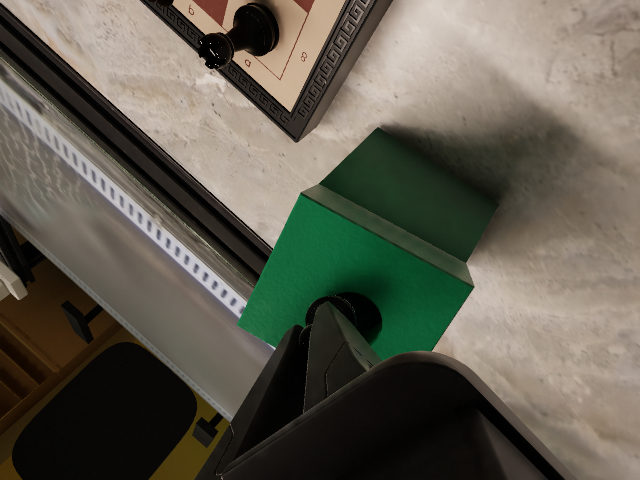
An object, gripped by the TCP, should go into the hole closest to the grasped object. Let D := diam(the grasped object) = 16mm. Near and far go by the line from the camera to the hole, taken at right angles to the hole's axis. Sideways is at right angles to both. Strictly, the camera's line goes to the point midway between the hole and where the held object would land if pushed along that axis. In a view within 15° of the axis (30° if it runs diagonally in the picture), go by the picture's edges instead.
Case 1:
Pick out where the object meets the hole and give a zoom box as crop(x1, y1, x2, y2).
crop(240, 200, 430, 390)
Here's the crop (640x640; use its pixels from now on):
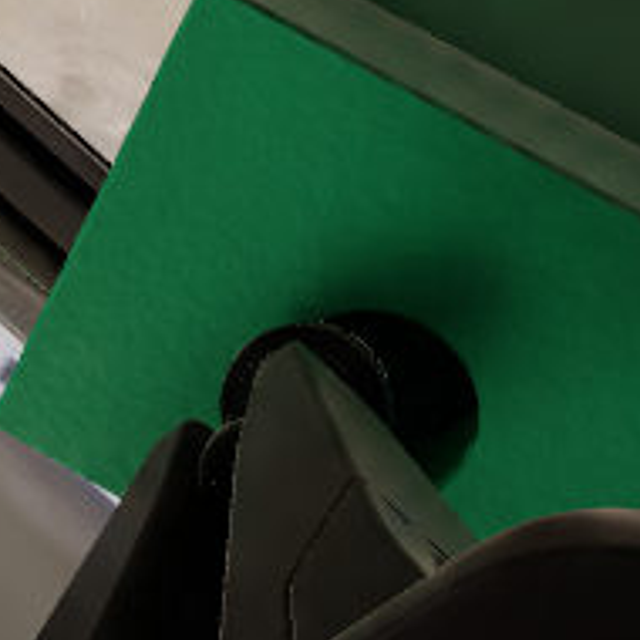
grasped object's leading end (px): (316, 397)
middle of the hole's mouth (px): (372, 410)
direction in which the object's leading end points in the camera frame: [0.28, -0.11, 0.95]
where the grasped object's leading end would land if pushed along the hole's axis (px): (320, 389)

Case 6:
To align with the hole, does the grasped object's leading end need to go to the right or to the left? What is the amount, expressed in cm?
0.5 cm right
